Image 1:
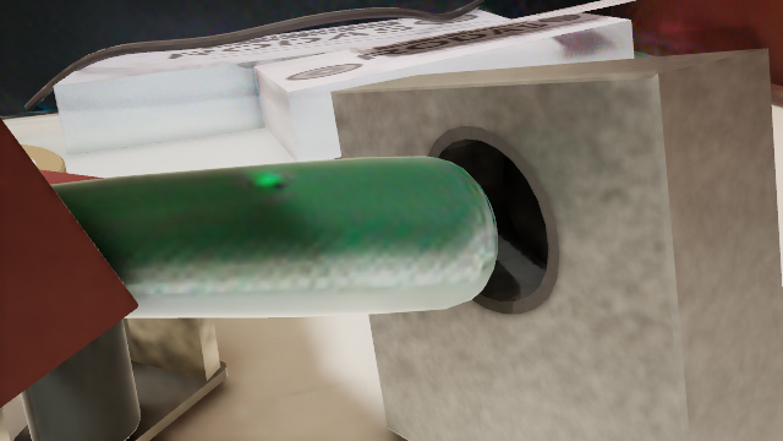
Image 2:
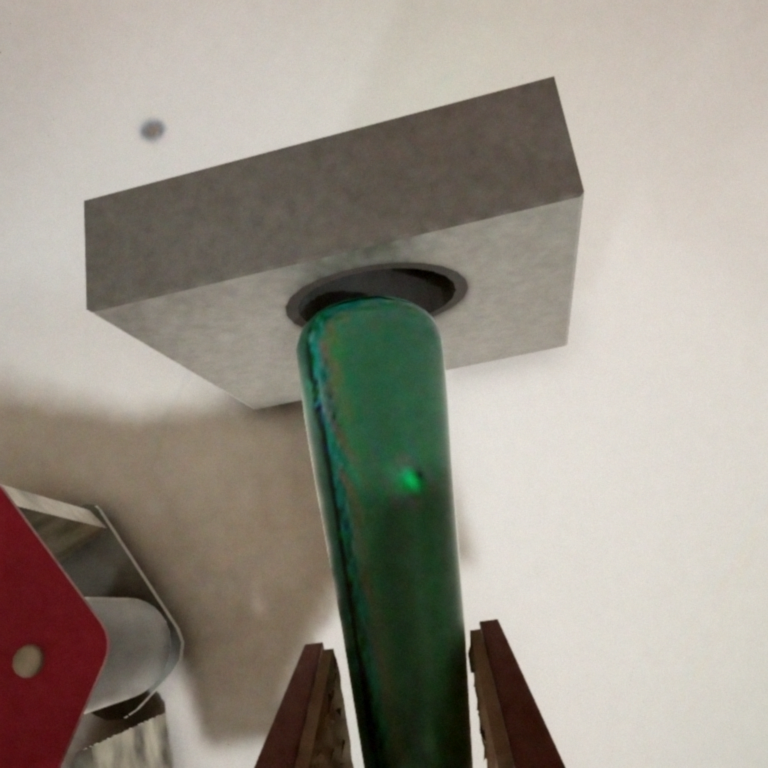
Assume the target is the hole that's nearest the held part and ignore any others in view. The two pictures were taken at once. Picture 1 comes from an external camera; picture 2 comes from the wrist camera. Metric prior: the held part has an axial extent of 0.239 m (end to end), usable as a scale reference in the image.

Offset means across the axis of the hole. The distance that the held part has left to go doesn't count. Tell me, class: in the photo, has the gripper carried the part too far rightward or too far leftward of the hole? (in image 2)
It has carried it too far leftward.

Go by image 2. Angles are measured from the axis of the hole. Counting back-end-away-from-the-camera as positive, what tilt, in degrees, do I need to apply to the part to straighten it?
12 degrees

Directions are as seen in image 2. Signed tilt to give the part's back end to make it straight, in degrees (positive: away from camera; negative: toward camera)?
+12°

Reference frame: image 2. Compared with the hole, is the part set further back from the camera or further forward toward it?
Further back

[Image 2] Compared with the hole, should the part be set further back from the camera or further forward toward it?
Further forward

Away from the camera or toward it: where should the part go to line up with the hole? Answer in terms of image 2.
Toward it
